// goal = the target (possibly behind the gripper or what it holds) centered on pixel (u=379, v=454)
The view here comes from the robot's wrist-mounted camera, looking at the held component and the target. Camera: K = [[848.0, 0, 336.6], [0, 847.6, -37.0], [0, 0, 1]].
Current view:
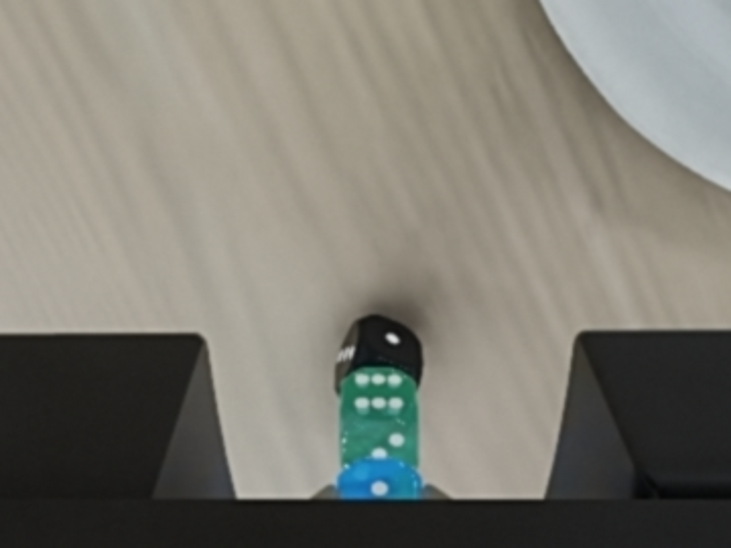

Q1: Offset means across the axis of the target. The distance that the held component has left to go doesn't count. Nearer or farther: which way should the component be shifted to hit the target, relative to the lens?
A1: Nearer

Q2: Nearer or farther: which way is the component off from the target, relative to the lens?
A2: Farther

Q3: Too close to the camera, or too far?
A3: Too far.
